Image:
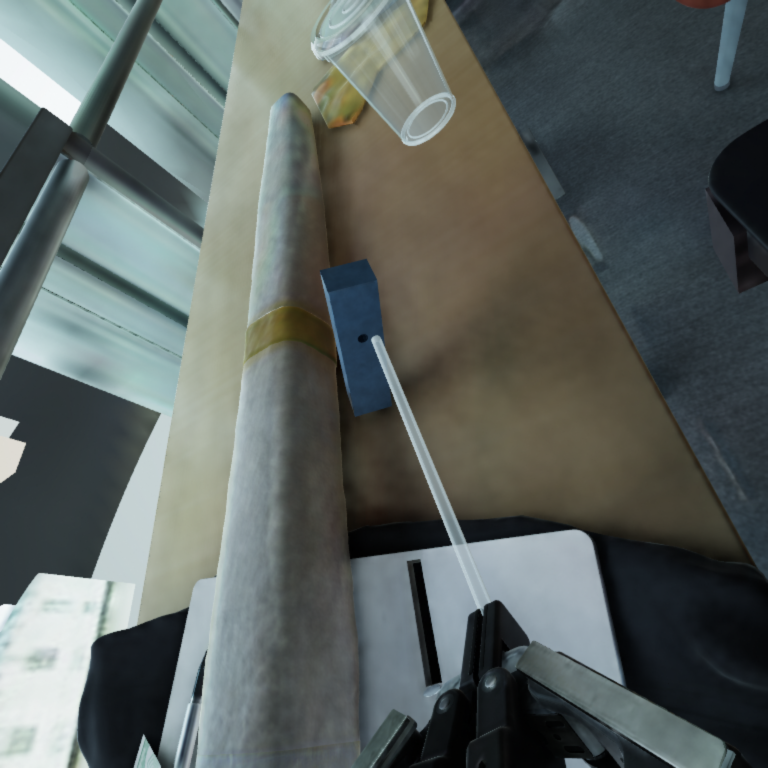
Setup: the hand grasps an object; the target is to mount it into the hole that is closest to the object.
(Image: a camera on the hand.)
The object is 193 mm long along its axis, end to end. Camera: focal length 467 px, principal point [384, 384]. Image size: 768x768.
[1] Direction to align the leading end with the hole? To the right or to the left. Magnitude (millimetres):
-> 7 mm left
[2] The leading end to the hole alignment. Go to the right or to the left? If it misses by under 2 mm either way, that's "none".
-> Left
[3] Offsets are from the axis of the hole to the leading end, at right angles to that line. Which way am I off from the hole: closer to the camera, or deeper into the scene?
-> Deeper into the scene.
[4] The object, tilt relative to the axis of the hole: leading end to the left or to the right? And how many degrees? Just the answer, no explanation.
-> 1 degree right
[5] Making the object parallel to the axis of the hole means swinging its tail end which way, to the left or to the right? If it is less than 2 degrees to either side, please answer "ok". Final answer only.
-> ok
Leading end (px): [376, 339]
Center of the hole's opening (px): [362, 338]
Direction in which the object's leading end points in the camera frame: [-0.28, -0.71, 0.65]
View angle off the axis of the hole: 43 degrees
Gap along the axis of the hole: 1 mm
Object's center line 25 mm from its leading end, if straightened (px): [388, 366]
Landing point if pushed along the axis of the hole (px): [375, 337]
